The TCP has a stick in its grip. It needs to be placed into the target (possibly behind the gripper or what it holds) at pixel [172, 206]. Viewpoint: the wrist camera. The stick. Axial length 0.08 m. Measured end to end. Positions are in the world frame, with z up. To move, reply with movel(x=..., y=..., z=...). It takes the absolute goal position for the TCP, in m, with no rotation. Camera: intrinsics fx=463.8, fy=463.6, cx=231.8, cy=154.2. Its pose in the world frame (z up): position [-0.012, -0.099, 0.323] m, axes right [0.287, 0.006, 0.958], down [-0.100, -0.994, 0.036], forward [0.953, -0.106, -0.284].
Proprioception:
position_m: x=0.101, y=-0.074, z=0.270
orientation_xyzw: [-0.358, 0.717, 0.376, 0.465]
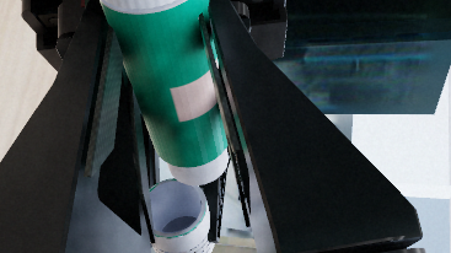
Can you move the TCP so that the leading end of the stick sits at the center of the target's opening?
movel(x=0.109, y=-0.092, z=0.257)
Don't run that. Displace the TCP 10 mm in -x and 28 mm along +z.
movel(x=0.091, y=-0.074, z=0.298)
